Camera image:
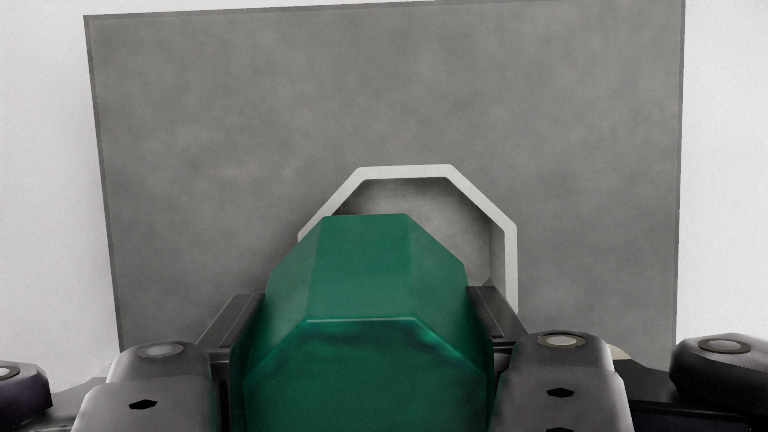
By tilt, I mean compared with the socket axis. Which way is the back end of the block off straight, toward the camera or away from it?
Away from the camera, by 11.3°.
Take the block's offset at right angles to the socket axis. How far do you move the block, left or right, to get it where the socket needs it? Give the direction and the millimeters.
8.0 mm right
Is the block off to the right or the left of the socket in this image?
The left
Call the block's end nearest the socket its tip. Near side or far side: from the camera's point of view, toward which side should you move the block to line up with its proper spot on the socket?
Near side
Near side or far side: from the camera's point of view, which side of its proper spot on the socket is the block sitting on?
Far side
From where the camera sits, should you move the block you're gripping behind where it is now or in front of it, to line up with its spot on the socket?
In front
